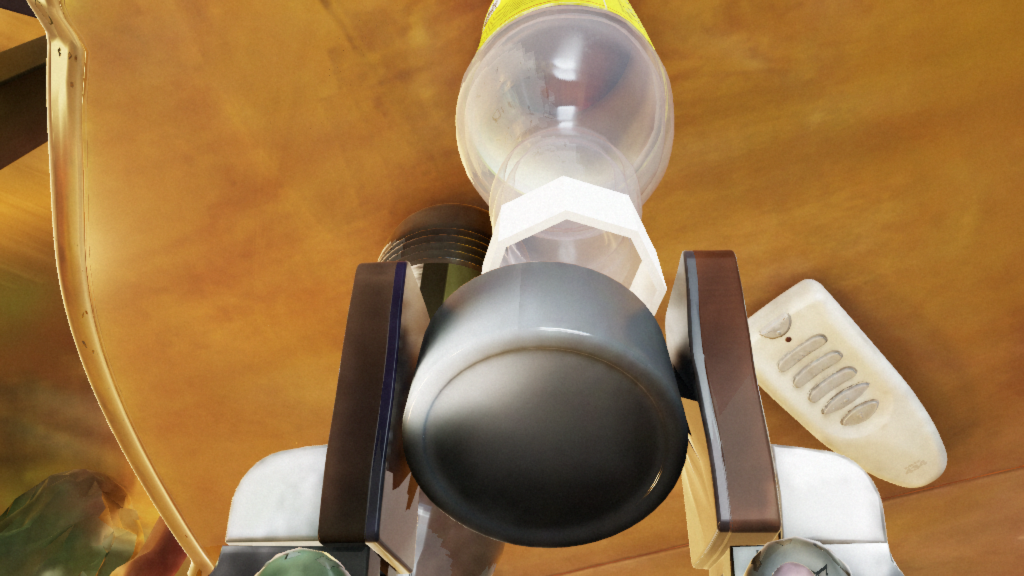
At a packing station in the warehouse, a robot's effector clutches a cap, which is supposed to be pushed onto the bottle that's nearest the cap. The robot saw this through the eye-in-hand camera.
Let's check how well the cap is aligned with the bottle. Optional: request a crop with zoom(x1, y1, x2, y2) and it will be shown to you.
zoom(270, 50, 750, 530)
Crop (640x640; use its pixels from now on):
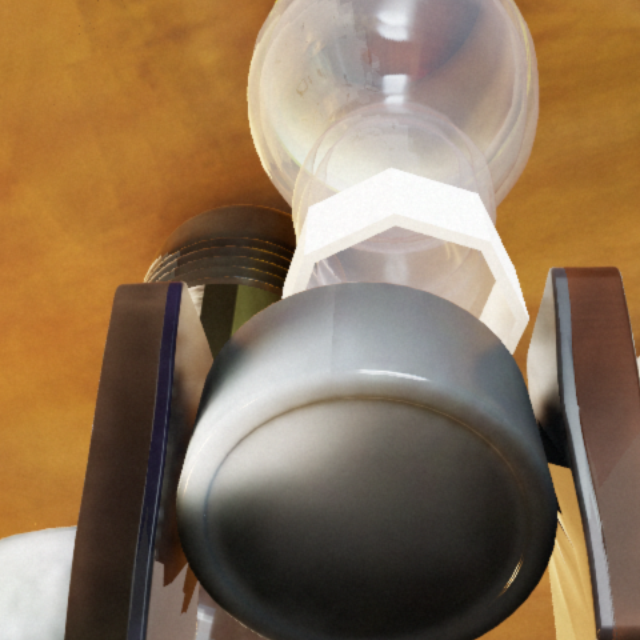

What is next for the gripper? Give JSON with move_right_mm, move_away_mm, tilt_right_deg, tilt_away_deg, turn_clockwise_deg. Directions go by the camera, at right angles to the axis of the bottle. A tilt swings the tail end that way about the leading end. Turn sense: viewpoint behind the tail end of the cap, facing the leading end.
{"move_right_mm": 4.6, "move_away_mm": -1.8, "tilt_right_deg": 0, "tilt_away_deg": 0, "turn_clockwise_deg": 0}
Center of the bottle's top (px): x=401, y=327
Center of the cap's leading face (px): x=364, y=422
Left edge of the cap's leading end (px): x=200, y=428
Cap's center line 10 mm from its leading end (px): x=364, y=483
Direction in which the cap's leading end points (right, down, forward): [0.03, -0.50, 0.87]
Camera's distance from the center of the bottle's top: 12.2 cm
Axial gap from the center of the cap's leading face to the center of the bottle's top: 16.6 mm
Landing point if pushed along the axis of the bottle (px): x=363, y=341
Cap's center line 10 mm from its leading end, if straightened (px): x=364, y=483
